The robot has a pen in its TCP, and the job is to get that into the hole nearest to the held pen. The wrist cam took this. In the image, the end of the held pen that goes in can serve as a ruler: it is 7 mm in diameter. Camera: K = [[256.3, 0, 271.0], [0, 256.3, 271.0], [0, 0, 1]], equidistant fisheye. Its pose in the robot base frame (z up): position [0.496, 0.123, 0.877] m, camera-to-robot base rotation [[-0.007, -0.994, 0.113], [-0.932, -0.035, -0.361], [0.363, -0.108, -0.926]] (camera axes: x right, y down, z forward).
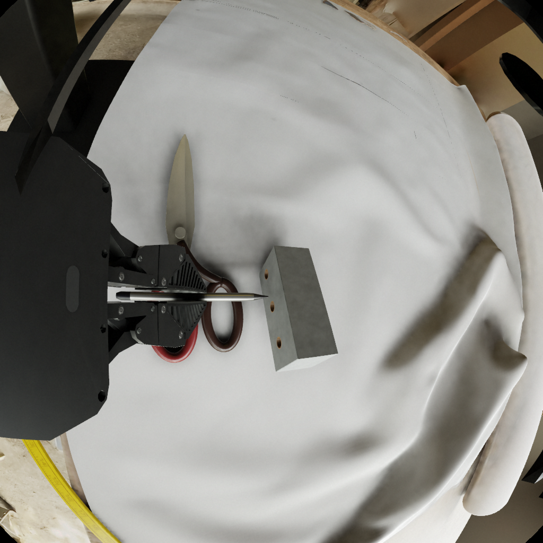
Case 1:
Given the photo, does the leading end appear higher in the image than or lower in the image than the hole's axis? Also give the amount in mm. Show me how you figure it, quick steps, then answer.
Leading end at (268, 296), hole at (272, 306)
Gap along the axis ≈ 1.8 mm
Pushed straight in, it lands at (270, 296)
Its miss has a component of 10.0 px up in the image
Scale that way ≈ 1.14 px/mm
Offset = 10.0 / 1.14 = 8.8 mm
Answer: higher, 8.8 mm
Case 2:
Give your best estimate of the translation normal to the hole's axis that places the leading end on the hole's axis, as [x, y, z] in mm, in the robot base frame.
[-8.8, 0.0, 4.4]
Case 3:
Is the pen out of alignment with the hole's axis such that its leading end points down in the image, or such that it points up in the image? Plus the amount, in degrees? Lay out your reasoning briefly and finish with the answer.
Leading end at (268, 296)
50 mm back along its center line: (211, 297)
If it were straight, that would be at (211, 296)
The difference has a component of 0.6 px down in the image
At about 1.2 px/mm, that's 0.6 / 1.2 = 0.5 mm
Its back end leans asin(0.5 / 50) = 1° that way, so its leading end points up in the image
Answer: up, 1°
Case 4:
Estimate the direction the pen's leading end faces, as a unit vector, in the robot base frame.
[0.01, -1.00, 0.06]
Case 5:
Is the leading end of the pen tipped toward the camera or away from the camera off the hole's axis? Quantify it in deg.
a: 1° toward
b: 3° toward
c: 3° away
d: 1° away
b
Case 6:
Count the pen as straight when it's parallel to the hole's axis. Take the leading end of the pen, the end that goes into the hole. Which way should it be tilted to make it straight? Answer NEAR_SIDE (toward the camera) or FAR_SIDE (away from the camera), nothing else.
FAR_SIDE
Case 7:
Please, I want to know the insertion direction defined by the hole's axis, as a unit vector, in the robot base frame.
[0.00, -1.00, 0.00]
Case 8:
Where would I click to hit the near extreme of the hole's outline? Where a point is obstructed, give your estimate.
(274, 306)
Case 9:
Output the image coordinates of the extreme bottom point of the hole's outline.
(272, 311)
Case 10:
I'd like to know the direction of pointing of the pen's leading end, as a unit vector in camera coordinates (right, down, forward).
[0.95, 0.02, 0.31]
